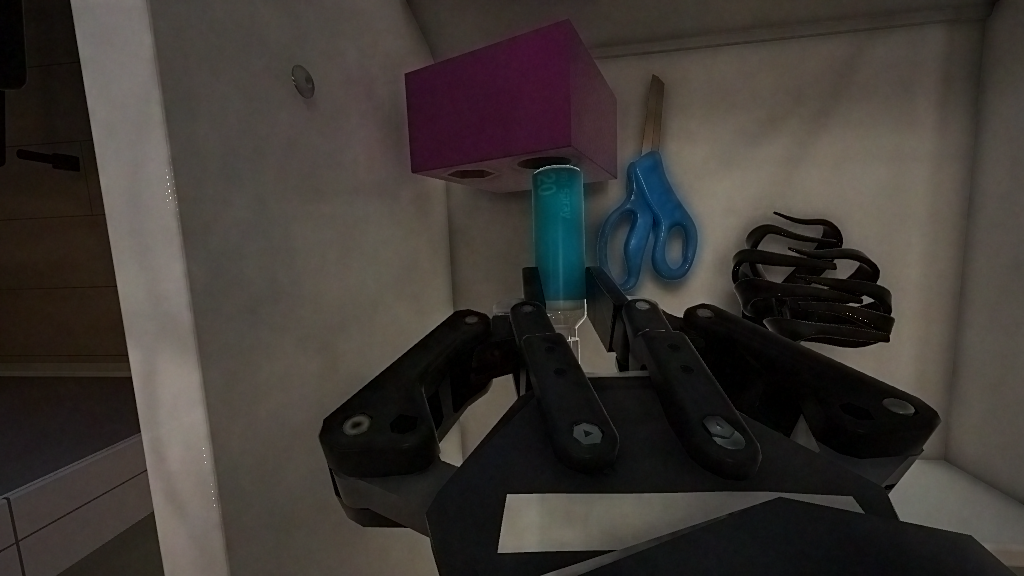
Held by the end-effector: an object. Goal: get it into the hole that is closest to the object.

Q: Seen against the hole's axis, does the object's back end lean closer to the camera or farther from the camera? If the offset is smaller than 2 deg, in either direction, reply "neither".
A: Closer
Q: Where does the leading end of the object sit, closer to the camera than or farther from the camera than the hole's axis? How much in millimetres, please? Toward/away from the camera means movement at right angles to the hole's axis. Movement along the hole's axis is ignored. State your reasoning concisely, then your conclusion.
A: Leading end at [556, 171], hole at [544, 163]
Gap along the axis ≈ 3.8 mm
Pushed straight in, it lands at [556, 163]
Its miss has a component of 0.7 px farther from the camera
Scale that way ≈ 0.48 px/mm
Offset = 0.7 / 0.48 = 1.5 mm
Answer: Farther, 1.5 mm
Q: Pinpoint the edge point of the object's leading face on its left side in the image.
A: [532, 173]
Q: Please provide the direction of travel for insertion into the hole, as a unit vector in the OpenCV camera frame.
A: [-0.04, -0.99, -0.11]
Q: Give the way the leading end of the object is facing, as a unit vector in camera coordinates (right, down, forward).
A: [-0.03, -1.00, 0.01]
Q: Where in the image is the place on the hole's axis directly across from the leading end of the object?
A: [544, 171]
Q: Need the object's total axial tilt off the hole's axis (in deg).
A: 7 deg
